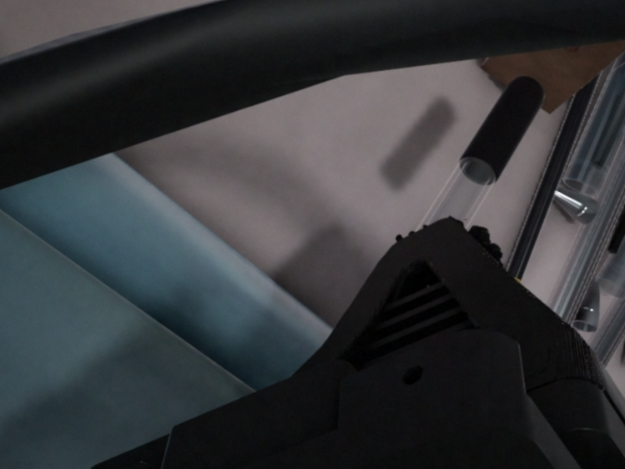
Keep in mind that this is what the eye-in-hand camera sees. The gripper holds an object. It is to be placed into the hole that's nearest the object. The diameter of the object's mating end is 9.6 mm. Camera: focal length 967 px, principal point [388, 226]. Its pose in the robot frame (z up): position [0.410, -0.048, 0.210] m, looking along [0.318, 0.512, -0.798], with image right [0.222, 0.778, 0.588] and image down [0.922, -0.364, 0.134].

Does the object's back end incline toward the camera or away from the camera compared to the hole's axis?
toward

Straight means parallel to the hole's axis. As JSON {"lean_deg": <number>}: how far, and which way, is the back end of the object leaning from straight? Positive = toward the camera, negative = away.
{"lean_deg": 16}

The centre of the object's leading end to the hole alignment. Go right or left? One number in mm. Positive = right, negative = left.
+0.3

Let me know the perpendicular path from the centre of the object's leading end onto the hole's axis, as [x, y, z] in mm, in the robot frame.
[0.4, 0.3, -0.2]

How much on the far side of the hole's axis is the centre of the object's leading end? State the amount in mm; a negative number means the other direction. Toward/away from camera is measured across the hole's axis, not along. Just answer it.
-0.4

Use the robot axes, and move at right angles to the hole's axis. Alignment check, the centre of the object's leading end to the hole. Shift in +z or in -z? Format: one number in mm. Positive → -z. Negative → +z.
+0.2

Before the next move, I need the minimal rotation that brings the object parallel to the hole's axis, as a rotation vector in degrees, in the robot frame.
[11, 7, 10]

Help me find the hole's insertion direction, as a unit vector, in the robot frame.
[-0.57, 0.82, 0.00]
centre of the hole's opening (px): [561, 38]
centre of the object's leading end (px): [528, 88]
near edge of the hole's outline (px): [566, 29]
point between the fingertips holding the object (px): [437, 249]
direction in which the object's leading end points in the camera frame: [0.47, -0.72, 0.51]
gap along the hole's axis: 15.9 mm
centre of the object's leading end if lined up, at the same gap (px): [529, 89]
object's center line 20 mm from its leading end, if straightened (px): [487, 155]
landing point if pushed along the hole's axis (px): [560, 36]
